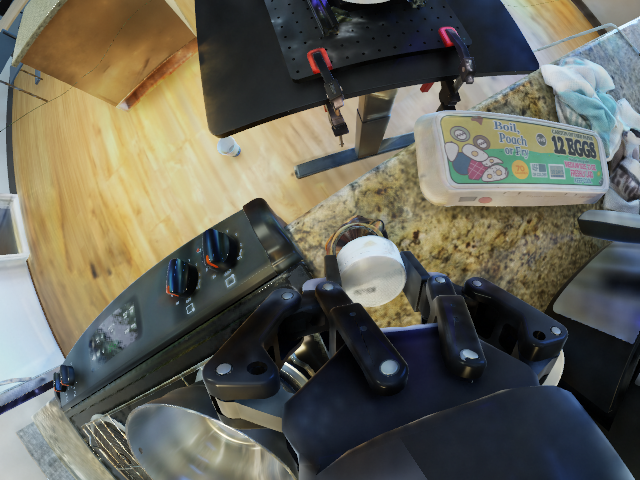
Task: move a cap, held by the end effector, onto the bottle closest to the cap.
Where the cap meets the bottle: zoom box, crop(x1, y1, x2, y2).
crop(320, 220, 430, 330)
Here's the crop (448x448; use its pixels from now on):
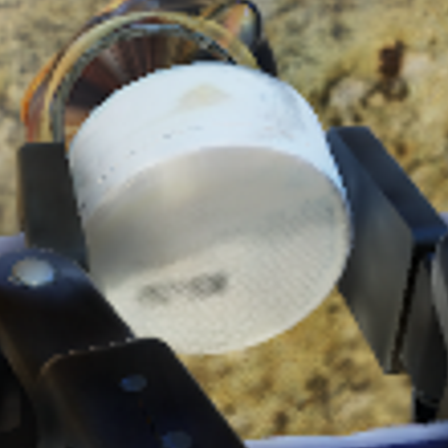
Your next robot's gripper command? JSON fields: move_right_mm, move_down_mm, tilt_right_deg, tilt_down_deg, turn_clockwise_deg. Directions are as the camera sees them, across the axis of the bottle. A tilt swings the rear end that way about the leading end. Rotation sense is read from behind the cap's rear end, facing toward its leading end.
{"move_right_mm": -5.4, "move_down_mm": -5.9, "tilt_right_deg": -6, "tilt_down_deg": -30, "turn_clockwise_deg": 0}
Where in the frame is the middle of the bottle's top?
[157, 131]
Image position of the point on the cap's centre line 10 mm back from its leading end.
[206, 218]
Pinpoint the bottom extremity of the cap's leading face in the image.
[180, 276]
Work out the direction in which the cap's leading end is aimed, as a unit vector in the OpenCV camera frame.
[-0.02, -0.54, 0.84]
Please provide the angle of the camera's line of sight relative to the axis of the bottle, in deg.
5.2
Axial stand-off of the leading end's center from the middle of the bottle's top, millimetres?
Unclear when looking along the axis: probably 0 to 19 mm. A side view would settle it.
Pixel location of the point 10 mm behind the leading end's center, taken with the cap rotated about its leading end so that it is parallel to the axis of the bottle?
[200, 185]
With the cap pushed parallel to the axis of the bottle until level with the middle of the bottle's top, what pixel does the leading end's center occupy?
[190, 168]
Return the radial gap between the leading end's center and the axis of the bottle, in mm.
8.0
